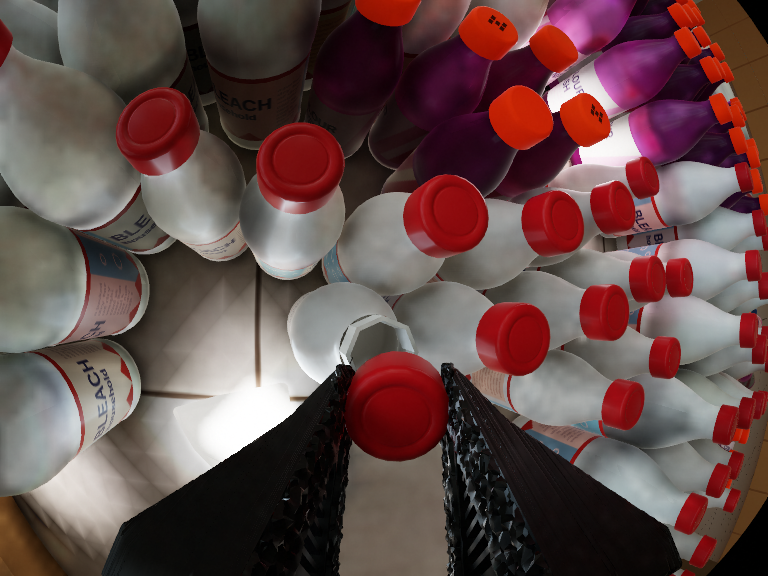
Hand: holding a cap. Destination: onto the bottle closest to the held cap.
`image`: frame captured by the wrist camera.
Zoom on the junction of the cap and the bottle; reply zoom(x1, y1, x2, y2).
zoom(260, 250, 510, 500)
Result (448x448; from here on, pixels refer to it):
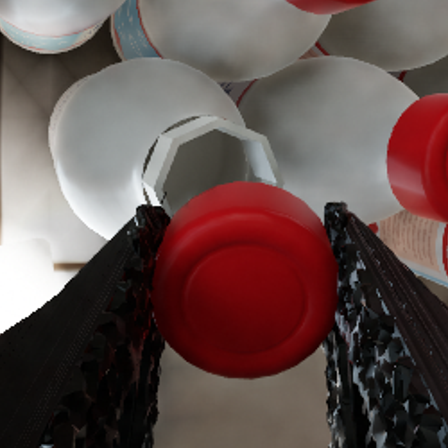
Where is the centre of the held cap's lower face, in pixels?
(245, 265)
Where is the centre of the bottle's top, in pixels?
(221, 186)
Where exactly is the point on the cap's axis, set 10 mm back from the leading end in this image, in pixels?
(245, 290)
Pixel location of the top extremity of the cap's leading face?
(245, 181)
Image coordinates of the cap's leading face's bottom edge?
(244, 341)
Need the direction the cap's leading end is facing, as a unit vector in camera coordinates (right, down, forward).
[0.04, -0.06, 1.00]
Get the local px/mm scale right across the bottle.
5.4
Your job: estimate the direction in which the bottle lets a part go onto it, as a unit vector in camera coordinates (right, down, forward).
[-0.30, 0.05, 0.95]
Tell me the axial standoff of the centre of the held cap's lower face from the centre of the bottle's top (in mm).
8 mm
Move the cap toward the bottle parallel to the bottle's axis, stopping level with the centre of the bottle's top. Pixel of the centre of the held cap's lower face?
(229, 253)
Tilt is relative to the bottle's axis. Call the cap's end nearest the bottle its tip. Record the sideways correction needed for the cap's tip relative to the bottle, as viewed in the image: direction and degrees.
Left, 20°
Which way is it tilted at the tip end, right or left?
right
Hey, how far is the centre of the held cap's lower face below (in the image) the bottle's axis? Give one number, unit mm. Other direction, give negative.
12
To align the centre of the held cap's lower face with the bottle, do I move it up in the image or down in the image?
up
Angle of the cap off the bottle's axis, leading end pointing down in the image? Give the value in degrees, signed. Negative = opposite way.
-7
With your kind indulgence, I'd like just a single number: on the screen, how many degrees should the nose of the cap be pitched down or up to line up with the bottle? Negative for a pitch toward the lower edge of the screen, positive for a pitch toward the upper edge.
-7°
